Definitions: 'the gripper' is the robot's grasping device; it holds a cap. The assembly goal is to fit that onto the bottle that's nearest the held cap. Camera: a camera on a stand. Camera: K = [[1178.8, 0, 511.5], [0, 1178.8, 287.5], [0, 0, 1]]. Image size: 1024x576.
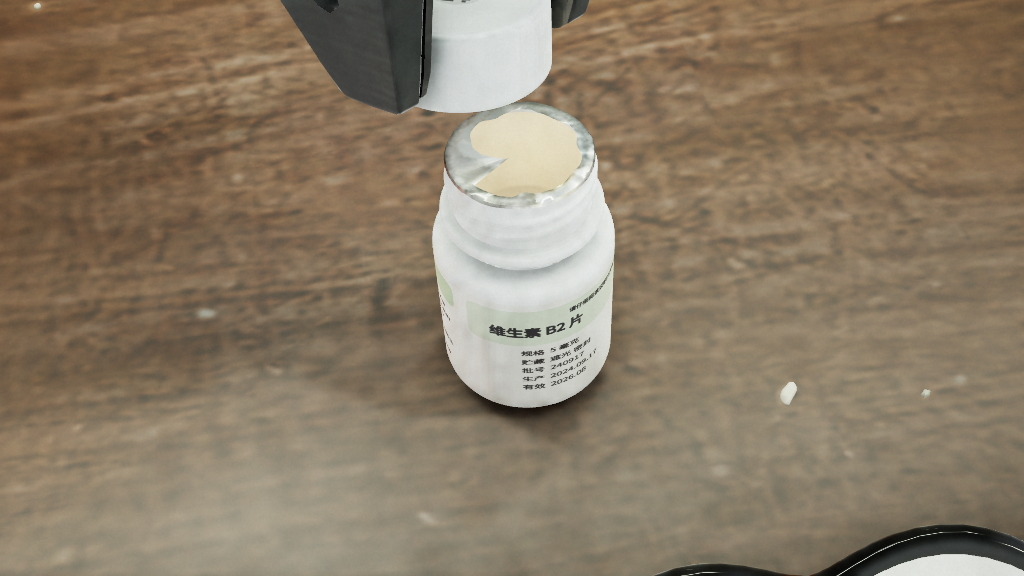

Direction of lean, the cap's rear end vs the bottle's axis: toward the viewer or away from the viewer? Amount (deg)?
7 degrees away

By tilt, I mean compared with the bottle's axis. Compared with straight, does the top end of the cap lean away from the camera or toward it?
away

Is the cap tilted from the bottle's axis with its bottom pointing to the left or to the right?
Left

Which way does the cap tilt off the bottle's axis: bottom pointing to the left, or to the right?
Left

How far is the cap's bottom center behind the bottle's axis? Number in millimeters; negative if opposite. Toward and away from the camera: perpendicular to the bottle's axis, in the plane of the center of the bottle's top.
6.7

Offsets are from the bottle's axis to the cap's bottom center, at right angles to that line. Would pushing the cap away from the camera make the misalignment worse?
Yes

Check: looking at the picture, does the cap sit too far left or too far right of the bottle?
Too far left

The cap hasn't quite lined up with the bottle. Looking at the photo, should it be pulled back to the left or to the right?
It should be pulled back to the right.

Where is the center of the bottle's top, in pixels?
[519, 151]

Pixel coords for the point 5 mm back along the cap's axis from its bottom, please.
[461, 31]

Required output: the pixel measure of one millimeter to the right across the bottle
6.7

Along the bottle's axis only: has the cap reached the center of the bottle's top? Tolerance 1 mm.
No

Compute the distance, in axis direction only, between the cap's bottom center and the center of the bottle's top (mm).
12.0

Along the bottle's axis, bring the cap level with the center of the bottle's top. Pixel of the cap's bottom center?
[468, 123]
